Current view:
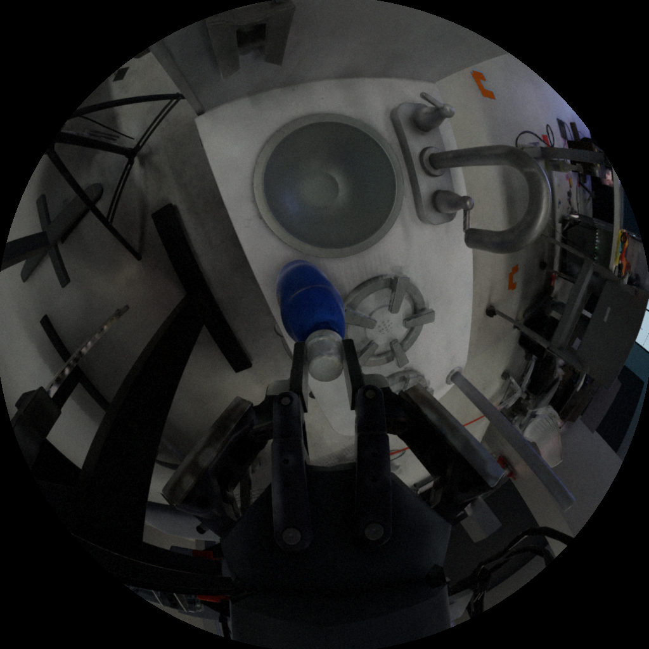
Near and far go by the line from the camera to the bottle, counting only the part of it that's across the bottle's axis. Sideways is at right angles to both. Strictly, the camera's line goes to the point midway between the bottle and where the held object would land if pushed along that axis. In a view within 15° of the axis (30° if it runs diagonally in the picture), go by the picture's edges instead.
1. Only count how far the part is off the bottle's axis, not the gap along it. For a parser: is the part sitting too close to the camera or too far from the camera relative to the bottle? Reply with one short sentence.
It is too close to the camera.
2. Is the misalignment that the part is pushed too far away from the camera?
No
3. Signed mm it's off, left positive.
3 mm
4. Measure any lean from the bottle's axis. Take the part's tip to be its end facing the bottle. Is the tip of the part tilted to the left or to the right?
The tip is tilted to the right.
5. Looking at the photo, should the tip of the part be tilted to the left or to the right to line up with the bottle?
To the left.
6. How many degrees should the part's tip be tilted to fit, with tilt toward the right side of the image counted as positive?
-11°
